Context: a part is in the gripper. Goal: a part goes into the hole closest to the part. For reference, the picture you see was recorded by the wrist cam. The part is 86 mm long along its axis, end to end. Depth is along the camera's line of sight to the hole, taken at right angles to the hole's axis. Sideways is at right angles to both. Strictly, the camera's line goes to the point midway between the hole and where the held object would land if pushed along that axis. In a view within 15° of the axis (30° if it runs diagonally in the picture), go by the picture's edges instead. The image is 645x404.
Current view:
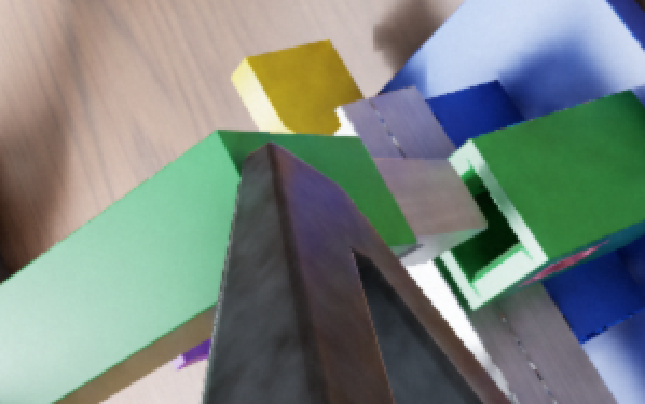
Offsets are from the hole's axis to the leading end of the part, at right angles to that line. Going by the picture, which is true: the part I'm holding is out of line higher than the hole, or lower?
higher
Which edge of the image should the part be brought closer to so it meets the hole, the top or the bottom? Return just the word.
bottom
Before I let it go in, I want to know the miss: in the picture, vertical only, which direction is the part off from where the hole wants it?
Up
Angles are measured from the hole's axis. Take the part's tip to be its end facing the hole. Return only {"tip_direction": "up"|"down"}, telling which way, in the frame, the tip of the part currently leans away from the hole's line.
{"tip_direction": "down"}
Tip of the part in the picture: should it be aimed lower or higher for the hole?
higher
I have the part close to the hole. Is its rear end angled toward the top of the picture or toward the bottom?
Top
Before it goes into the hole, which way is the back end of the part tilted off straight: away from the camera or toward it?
The back end is tilted 26° toward the camera.
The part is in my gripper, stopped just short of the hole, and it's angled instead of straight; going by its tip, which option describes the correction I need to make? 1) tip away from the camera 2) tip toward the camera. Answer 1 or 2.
2
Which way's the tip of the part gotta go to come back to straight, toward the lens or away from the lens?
Toward
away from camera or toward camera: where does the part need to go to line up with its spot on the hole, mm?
away from camera, 4.8 mm
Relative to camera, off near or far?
Near
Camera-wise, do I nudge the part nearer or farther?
farther
